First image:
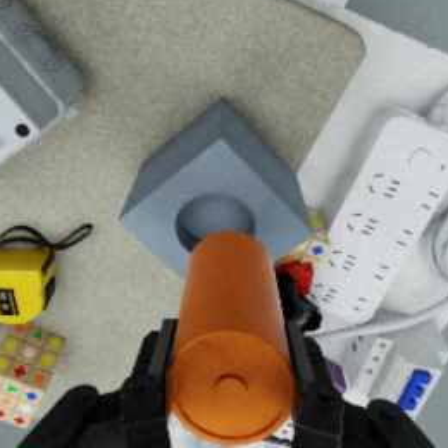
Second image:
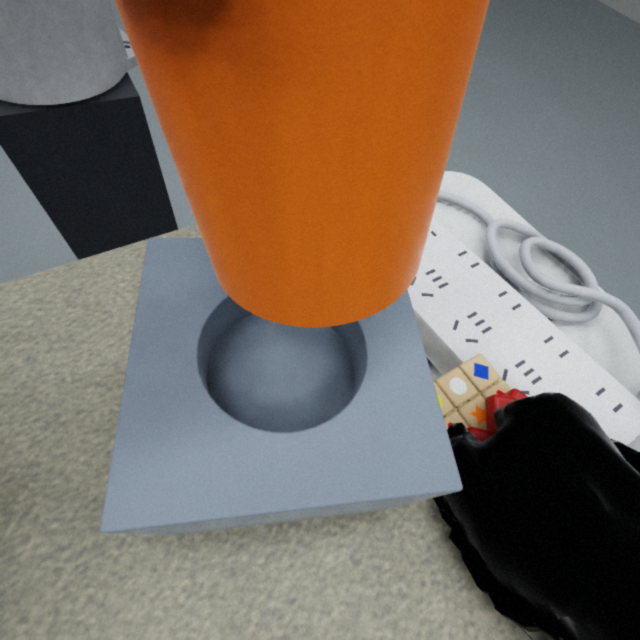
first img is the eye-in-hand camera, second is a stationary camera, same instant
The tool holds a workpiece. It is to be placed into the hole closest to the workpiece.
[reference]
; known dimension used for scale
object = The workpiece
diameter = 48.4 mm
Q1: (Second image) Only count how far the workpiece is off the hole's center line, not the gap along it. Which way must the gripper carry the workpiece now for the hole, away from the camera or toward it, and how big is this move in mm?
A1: Toward the camera, 8.4 mm.
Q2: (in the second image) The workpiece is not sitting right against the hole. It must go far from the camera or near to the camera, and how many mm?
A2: Near to the camera, by 8.4 mm.
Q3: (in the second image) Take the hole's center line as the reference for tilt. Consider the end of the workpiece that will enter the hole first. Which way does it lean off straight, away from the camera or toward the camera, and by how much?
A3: Toward the camera, 5°
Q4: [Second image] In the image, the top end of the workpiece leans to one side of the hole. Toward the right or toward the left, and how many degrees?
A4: Toward the left, 9°
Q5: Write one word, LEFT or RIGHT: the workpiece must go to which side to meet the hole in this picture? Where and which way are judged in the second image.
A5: LEFT
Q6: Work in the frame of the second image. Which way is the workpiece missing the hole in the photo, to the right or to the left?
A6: It's missing it to the right.
